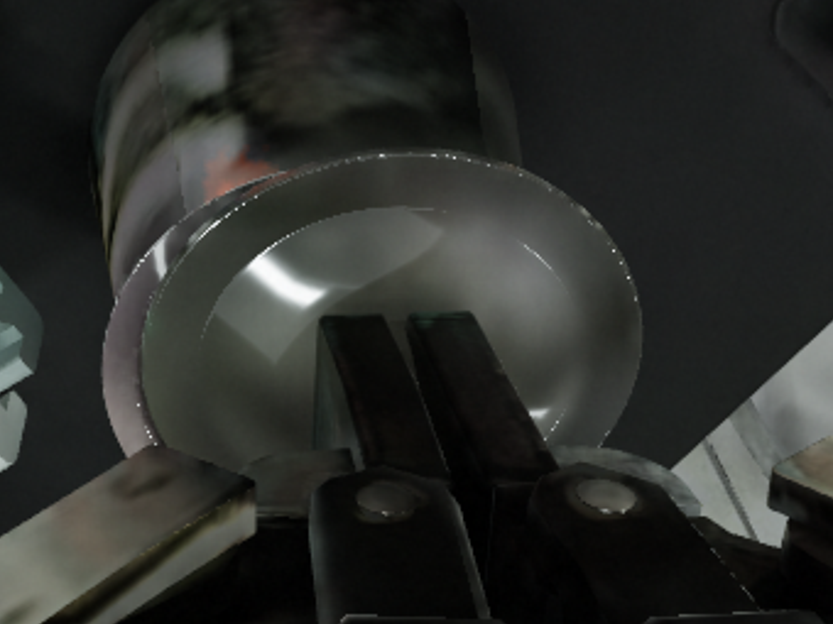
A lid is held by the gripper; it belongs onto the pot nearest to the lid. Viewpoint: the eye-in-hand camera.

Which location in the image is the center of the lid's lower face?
(387, 358)
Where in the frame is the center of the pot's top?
(337, 378)
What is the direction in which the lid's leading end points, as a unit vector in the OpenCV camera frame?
[0.03, -0.58, 0.82]
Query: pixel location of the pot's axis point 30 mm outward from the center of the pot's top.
(361, 539)
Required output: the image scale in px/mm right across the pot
8.7
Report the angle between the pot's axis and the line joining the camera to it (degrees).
33
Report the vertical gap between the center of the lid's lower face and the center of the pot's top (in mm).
3.6
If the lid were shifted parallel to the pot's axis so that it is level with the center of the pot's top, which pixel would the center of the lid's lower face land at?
(384, 342)
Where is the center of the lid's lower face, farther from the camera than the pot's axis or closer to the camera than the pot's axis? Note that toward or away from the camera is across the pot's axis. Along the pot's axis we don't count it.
Closer
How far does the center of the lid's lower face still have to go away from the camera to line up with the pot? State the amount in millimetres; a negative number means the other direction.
3.8
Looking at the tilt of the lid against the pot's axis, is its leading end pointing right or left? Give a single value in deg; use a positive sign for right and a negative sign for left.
1
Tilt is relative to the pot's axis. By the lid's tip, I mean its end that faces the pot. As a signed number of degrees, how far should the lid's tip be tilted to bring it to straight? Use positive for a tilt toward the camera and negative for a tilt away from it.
-5°
